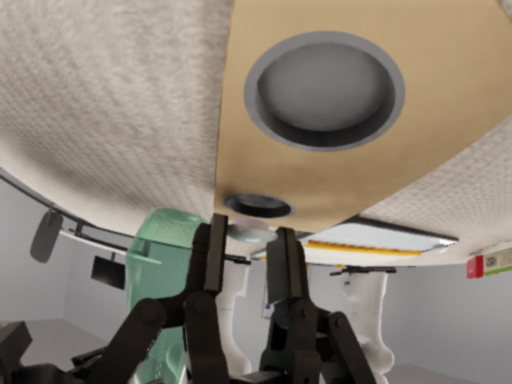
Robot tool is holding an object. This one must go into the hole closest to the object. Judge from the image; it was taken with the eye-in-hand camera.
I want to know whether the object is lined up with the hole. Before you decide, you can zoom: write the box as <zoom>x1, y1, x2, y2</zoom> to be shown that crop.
<zoom>180, 160, 330, 310</zoom>
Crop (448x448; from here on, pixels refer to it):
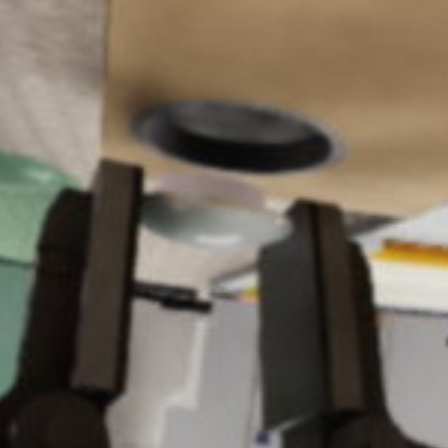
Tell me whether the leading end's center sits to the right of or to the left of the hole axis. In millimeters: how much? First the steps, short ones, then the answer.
Leading end at (211, 188), hole at (237, 143)
Gap along the axis ≈ 9.1 mm
Pushed straight in, it lands at (217, 139)
Its miss has a component of 20.5 px left
Scale that way ≈ 5.57 px/mm
Offset = 20.5 / 5.57 = 3.7 mm
Final answer: Left, 3.7 mm
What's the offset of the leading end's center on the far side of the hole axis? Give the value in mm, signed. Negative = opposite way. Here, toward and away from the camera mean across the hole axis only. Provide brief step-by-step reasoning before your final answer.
Leading end at (211, 188), hole at (237, 143)
Gap along the axis ≈ 9.1 mm
Pushed straight in, it lands at (217, 139)
Its miss has a component of 1.6 px to the near side
Scale that way ≈ 1.85 px/mm
Offset = 1.6 / 1.85 = 0.9 mm
Final answer: -0.9
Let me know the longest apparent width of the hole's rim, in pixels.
191 px
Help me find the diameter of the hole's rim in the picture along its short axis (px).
64 px
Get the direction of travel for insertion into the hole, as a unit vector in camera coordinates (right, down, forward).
[0.11, -0.91, 0.40]
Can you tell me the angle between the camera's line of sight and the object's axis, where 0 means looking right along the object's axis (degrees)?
77 degrees
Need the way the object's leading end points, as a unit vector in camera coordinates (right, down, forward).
[0.12, -0.92, 0.37]
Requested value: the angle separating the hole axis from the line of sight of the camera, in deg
71 degrees
